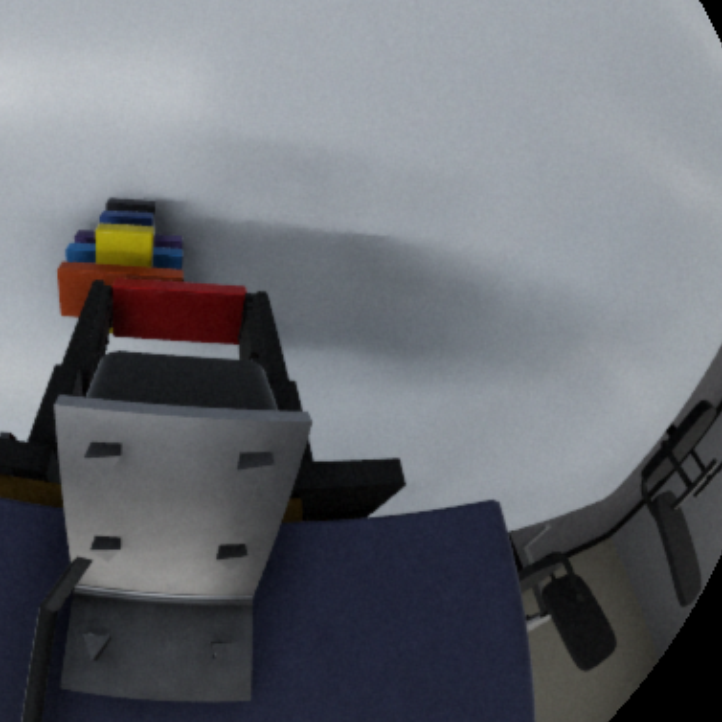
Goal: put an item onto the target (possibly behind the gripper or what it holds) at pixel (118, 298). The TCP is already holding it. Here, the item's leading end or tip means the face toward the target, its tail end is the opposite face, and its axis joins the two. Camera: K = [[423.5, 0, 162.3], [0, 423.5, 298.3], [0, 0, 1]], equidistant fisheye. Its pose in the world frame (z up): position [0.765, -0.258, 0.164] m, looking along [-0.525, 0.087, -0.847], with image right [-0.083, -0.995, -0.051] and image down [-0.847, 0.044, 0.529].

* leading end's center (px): [178, 306]
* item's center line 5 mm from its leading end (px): [178, 314]
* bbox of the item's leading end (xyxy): [114, 276, 246, 334]
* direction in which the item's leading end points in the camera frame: [0.06, -0.51, 0.86]
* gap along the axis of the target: 3.0 mm
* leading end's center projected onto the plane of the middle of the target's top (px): [178, 301]

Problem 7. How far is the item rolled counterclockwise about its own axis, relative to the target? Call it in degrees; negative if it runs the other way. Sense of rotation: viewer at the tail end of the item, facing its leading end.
1.1

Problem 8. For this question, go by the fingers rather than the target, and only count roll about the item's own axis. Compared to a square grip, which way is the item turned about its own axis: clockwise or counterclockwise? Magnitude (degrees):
0.5° counterclockwise

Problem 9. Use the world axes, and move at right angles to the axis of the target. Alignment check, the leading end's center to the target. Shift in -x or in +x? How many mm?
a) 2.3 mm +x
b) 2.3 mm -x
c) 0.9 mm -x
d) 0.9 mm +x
a

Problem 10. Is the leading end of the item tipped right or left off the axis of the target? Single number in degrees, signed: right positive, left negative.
0.5

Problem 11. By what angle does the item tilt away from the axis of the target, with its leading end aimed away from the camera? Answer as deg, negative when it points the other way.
1.3

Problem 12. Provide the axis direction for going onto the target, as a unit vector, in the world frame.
[0.00, 0.00, -1.00]

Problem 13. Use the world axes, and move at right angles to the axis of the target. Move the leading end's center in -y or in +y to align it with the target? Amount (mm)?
20.5 mm +y

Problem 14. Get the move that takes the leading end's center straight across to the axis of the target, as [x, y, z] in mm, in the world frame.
[2.3, 20.5, 0.0]
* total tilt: 1.4°
